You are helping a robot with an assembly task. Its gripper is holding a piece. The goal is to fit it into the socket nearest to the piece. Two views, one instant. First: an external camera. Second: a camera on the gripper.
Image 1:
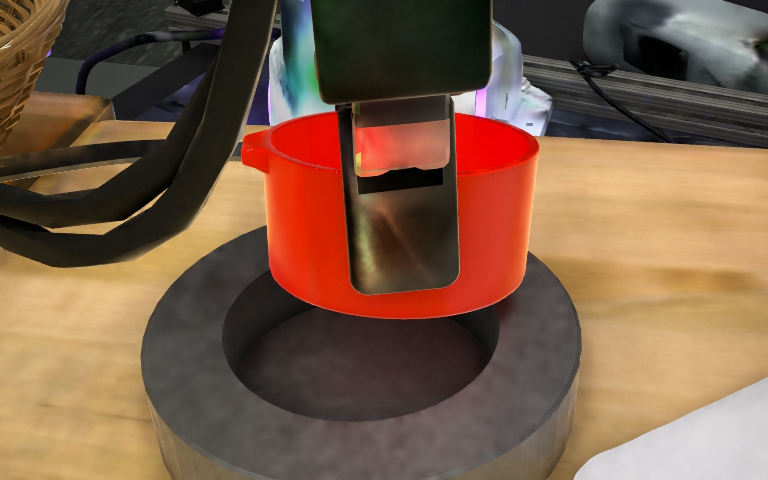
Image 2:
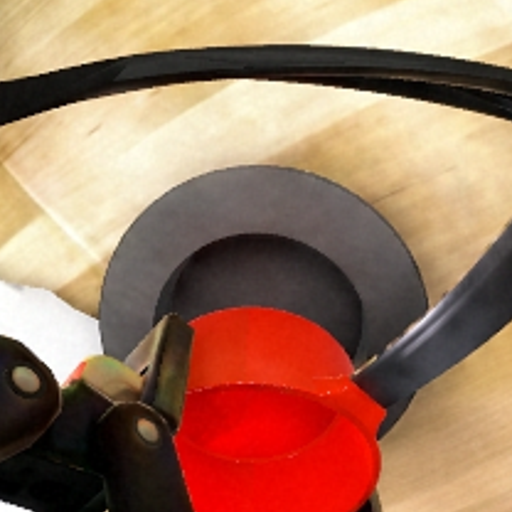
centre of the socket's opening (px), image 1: (360, 322)
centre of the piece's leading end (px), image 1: (397, 268)
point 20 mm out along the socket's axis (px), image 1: (356, 252)
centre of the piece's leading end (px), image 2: (251, 394)
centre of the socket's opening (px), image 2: (258, 343)
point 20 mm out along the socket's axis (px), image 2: (248, 373)
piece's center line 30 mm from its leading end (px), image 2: (250, 477)
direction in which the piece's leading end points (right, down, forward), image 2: [0.02, -0.54, 0.84]
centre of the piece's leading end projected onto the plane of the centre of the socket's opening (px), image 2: (255, 381)
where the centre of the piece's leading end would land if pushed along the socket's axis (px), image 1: (397, 297)
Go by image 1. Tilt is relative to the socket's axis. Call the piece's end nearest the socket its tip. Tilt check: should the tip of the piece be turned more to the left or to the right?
right
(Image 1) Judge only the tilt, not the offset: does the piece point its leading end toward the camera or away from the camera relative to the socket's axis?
toward
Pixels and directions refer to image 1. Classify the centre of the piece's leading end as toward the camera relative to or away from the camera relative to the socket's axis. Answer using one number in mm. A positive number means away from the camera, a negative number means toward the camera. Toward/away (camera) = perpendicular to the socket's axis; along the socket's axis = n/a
8.6
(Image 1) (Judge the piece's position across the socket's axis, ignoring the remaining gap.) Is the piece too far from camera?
Yes
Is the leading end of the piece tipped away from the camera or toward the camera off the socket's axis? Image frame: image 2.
toward
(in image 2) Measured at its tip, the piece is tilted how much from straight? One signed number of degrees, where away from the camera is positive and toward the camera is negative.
-11°
